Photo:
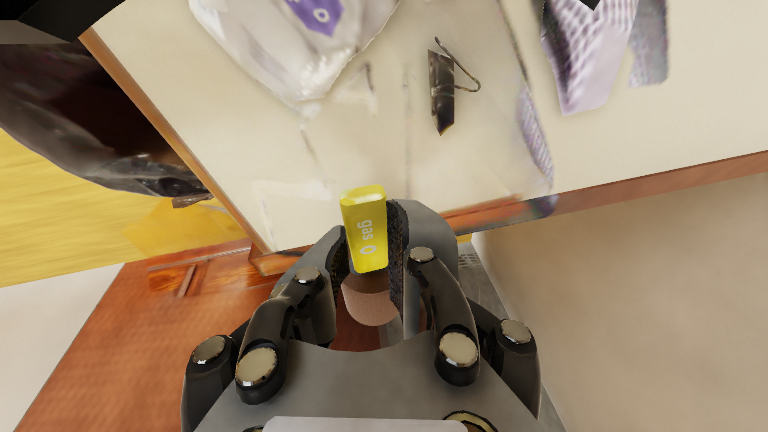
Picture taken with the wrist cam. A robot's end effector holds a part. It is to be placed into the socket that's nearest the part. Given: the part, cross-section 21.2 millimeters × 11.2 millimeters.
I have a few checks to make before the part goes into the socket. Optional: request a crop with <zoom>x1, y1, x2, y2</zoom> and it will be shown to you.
<zoom>310, 160, 490, 340</zoom>
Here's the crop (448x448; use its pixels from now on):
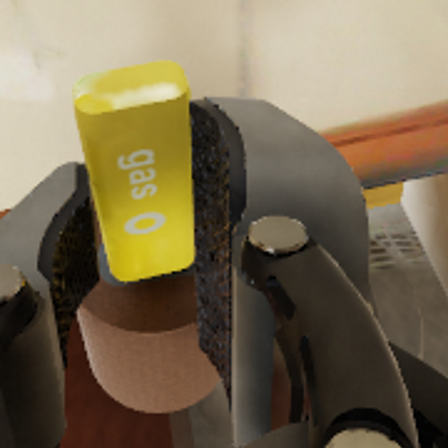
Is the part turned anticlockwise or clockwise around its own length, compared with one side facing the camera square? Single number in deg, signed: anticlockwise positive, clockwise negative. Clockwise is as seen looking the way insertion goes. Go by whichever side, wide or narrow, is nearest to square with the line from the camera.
5
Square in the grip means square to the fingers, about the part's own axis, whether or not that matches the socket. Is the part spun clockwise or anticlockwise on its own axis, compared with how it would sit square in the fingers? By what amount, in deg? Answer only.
10 degrees anticlockwise
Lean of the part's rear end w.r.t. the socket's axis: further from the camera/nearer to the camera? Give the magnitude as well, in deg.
4 degrees nearer
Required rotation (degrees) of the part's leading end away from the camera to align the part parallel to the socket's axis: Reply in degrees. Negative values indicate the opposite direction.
-4
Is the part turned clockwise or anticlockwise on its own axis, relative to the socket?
Anticlockwise
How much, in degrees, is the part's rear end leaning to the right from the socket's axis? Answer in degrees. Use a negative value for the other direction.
-1
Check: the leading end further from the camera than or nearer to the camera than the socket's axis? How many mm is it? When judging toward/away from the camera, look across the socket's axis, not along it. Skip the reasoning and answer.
3 mm nearer
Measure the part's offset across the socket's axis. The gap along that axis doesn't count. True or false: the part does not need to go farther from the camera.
False
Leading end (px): x=152, y=259
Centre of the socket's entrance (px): x=152, y=254
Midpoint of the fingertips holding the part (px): x=144, y=176
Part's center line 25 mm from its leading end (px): x=144, y=201
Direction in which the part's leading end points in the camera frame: [0.03, 0.65, 0.76]
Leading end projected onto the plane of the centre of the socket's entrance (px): x=152, y=263
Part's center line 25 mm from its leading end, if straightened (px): x=146, y=195
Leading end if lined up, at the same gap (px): x=152, y=250
